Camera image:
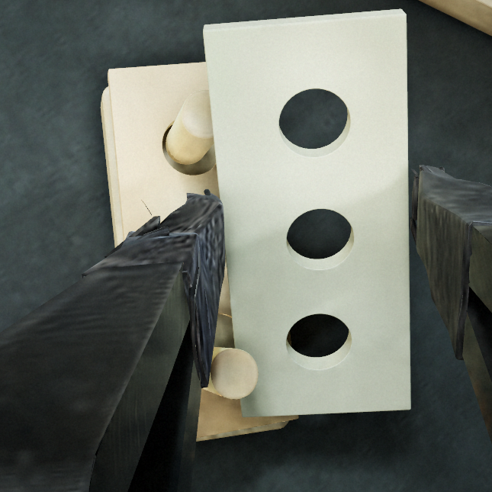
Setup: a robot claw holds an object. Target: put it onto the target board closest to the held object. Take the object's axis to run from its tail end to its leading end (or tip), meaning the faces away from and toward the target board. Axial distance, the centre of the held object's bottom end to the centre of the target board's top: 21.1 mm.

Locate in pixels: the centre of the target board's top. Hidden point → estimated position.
(204, 247)

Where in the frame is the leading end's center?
(315, 228)

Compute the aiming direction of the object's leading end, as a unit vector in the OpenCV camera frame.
[0.00, -0.43, 0.90]

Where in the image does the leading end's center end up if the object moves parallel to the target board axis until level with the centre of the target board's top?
(285, 238)

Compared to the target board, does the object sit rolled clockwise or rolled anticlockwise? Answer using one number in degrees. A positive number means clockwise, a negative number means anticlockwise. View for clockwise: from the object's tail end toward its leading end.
-2

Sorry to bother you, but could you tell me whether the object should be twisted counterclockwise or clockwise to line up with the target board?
Clockwise

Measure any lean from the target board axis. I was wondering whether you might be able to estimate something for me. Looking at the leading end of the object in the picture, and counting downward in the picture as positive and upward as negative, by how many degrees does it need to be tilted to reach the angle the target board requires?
+30°

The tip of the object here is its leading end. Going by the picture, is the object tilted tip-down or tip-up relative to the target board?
tip-up

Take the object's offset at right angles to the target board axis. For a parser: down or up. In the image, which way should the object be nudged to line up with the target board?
down

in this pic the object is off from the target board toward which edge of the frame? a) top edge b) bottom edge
a

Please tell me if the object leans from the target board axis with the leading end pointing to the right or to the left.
Right

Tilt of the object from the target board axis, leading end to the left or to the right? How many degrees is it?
Right, 9 degrees

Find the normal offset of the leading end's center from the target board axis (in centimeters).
1.57 cm
